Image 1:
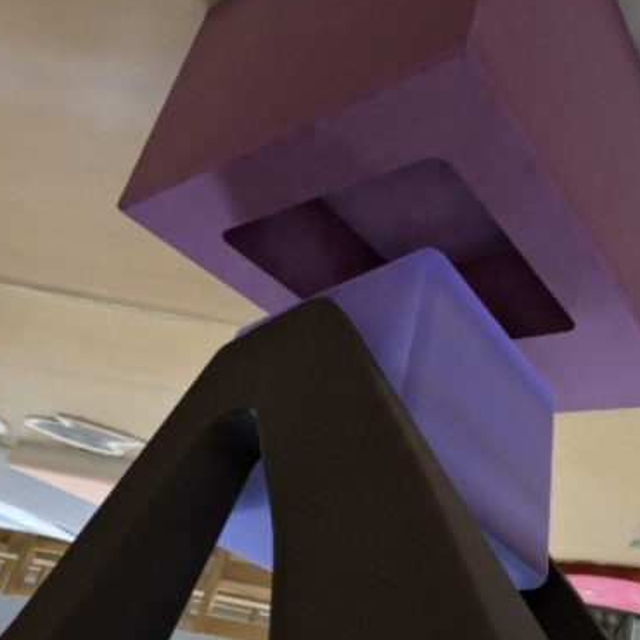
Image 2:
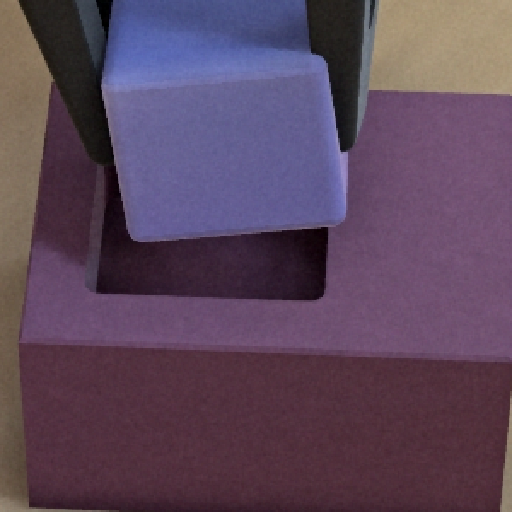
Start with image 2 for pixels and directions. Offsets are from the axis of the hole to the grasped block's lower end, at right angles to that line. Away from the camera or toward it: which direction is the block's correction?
Away from the camera.
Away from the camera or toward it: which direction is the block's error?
Toward the camera.
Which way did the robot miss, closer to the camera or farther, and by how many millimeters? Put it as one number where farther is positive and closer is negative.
-1.7 mm
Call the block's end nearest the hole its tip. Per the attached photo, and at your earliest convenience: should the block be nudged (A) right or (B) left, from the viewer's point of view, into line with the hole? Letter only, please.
B
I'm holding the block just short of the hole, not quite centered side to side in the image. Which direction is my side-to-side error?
Rightward.
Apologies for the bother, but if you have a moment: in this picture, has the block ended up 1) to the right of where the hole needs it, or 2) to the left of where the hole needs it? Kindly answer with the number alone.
1
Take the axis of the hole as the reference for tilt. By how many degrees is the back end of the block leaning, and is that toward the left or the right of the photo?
8°, toward the left.
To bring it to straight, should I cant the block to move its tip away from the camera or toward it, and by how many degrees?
Tip away from the camera, 10°
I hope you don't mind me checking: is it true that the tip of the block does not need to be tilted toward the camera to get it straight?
Yes
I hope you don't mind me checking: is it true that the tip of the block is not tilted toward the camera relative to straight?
No
